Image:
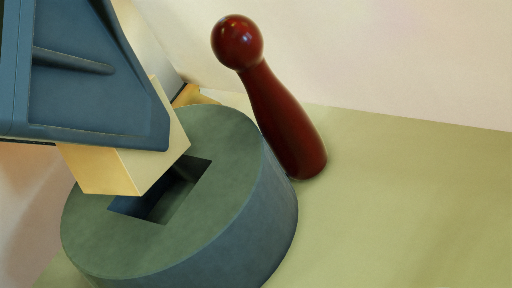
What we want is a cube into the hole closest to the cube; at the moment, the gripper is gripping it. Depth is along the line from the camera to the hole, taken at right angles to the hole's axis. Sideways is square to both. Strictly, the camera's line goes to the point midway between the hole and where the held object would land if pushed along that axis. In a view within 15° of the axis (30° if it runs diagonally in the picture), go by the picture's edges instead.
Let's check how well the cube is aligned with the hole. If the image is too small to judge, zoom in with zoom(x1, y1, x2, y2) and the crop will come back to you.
zoom(40, 78, 250, 288)
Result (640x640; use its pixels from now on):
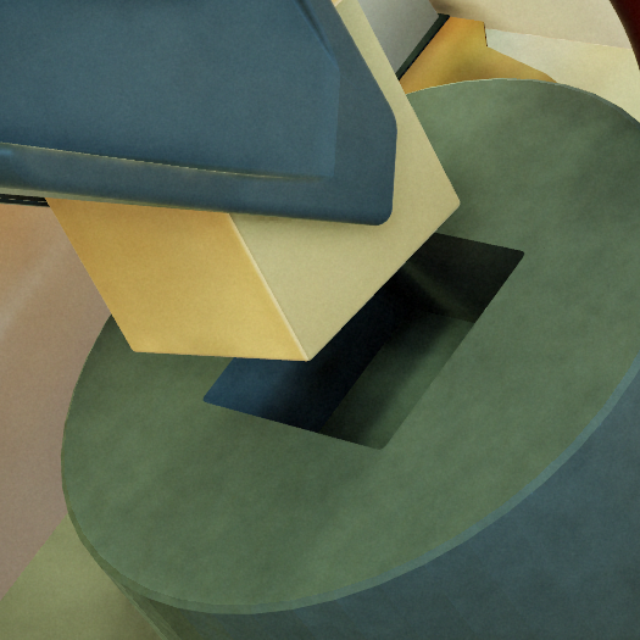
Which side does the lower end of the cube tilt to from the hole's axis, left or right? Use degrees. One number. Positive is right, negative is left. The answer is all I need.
-7
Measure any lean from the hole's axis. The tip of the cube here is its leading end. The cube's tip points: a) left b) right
a
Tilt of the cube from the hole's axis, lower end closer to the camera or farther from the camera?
closer
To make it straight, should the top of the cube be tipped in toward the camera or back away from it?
It should be tipped 11 degrees in toward the camera.
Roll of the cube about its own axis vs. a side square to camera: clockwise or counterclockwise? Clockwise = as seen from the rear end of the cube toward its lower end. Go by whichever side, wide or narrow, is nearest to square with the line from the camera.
counterclockwise
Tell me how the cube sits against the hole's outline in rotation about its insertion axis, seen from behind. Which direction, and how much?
Counterclockwise, 5 degrees
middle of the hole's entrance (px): (362, 327)
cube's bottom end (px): (297, 279)
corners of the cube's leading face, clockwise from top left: (131, 353), (285, 202), (464, 203), (310, 363)
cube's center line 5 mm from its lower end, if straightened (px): (276, 250)
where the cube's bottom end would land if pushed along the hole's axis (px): (343, 342)
